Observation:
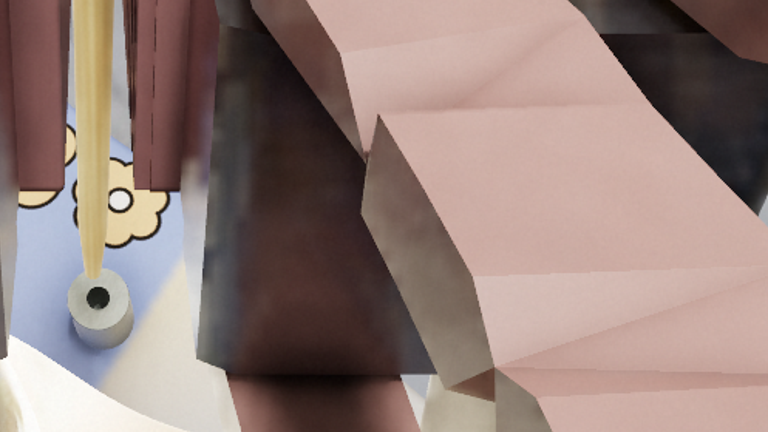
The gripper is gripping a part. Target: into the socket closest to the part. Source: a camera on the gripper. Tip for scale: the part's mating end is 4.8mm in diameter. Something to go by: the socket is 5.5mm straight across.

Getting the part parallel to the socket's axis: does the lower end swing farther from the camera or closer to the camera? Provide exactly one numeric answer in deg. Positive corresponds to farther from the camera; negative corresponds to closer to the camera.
+3
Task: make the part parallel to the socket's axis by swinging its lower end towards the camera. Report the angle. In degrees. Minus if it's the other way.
-3
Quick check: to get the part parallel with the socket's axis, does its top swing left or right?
left
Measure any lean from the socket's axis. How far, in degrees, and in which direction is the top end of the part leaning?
7° to the right
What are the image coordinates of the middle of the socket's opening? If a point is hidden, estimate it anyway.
(98, 298)
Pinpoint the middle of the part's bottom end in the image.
(92, 273)
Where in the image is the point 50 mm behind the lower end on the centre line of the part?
(93, 156)
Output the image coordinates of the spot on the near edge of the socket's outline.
(101, 309)
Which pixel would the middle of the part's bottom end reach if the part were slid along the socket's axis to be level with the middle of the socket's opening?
(99, 295)
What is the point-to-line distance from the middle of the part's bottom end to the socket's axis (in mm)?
0.7 mm
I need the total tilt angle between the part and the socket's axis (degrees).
8°
